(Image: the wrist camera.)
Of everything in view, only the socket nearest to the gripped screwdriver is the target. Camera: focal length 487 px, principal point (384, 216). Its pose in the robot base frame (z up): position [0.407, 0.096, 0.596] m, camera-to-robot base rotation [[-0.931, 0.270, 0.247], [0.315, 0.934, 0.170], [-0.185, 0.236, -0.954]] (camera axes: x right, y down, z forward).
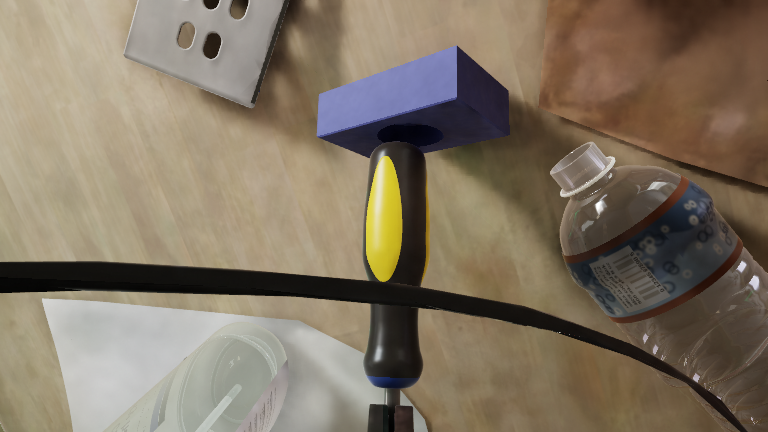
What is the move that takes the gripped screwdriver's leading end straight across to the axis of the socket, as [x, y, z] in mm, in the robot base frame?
[-4.9, 1.6, -0.6]
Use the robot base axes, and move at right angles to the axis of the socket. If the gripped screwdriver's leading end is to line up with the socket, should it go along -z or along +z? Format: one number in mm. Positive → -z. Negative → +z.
0.6
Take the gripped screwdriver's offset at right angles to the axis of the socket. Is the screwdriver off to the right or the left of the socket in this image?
The left
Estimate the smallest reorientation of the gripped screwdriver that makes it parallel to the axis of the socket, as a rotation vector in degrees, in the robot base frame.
[-3, 1, 0]
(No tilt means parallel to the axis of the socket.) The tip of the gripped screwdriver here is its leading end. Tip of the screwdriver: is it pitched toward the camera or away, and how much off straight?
Away, 4°
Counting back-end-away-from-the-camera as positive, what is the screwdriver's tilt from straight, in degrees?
-4 degrees
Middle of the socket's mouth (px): (409, 136)
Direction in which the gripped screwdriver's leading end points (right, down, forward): [0.03, -0.97, 0.26]
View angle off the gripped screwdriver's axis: 67°
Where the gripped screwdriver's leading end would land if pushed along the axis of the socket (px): (398, 136)
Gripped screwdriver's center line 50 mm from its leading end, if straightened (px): (395, 262)
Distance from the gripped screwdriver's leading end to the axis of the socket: 5.2 mm
